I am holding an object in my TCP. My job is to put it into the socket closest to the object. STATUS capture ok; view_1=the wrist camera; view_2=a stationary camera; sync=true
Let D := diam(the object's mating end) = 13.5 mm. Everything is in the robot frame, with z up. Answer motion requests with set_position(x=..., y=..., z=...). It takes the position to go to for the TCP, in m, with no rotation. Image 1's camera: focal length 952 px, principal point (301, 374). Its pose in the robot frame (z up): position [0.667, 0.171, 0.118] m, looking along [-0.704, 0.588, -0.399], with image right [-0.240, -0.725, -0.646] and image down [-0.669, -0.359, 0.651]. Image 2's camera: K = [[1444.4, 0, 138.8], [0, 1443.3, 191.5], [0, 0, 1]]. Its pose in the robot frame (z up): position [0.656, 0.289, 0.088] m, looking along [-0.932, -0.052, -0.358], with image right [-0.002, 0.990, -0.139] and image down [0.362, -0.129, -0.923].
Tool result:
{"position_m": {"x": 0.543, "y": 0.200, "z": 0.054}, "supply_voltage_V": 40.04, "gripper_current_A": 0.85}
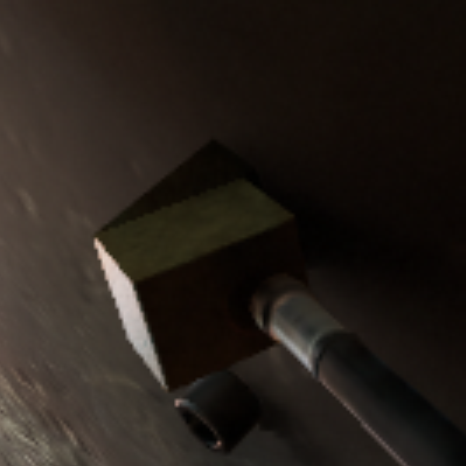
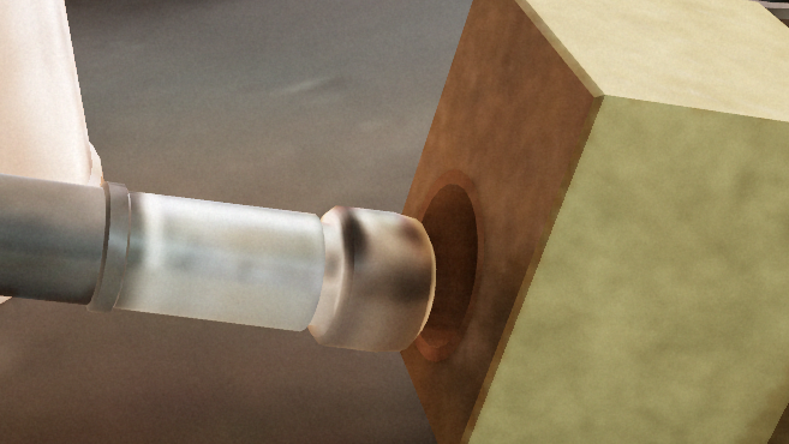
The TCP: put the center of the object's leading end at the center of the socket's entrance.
set_position(x=0.544, y=0.203, z=0.056)
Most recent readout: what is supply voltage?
40.04 V
